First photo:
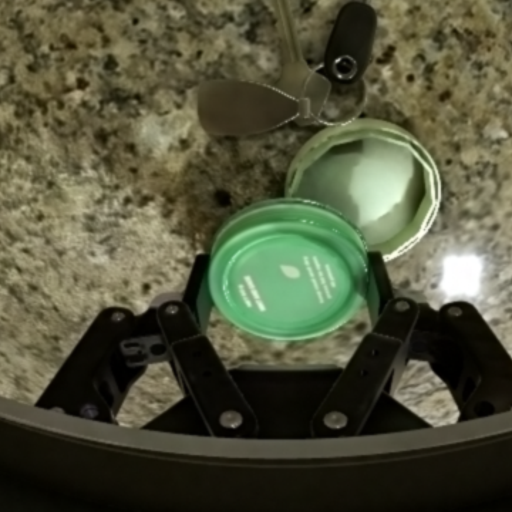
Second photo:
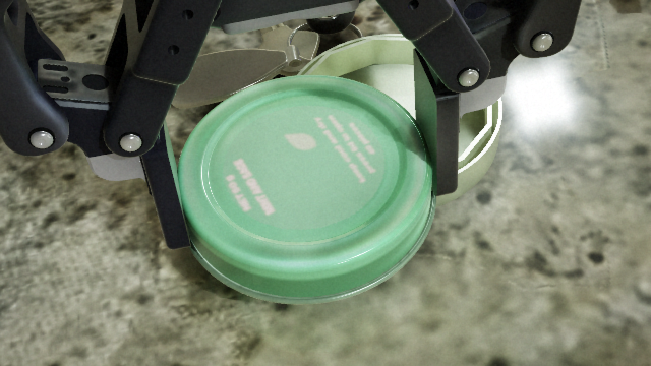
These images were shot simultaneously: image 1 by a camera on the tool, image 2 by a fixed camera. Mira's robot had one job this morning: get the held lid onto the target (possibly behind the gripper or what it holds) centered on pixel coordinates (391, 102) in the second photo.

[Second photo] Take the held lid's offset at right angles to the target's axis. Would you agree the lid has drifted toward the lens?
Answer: Yes
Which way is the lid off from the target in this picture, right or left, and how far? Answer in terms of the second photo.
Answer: Left, 27 mm
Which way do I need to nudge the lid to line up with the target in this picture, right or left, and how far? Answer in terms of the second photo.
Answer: Right, 27 mm
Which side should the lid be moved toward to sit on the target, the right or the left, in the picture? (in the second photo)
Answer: right
